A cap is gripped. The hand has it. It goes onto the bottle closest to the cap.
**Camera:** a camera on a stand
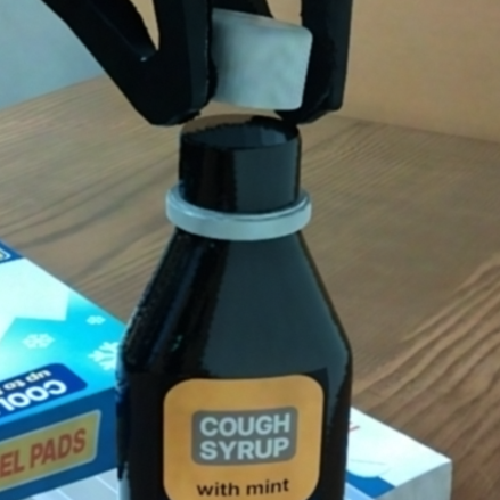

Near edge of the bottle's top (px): (240, 147)
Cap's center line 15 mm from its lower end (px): (240, 20)
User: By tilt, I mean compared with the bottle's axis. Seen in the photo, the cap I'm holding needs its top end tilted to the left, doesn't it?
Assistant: Yes
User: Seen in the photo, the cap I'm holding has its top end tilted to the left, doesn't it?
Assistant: No
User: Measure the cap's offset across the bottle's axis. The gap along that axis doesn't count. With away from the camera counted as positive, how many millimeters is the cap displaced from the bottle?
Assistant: 4.2 mm
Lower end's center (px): (227, 93)
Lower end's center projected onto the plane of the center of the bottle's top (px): (226, 123)
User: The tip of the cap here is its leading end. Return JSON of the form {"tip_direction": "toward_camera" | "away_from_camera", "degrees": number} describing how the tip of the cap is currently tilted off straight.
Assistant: {"tip_direction": "toward_camera", "degrees": 7}
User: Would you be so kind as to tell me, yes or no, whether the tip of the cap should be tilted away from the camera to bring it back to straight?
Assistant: Yes
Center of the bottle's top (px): (240, 129)
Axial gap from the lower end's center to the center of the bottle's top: 6.4 mm
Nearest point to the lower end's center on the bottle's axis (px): (241, 98)
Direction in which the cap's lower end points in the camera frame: [-0.17, 0.96, 0.24]
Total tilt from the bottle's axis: 11°
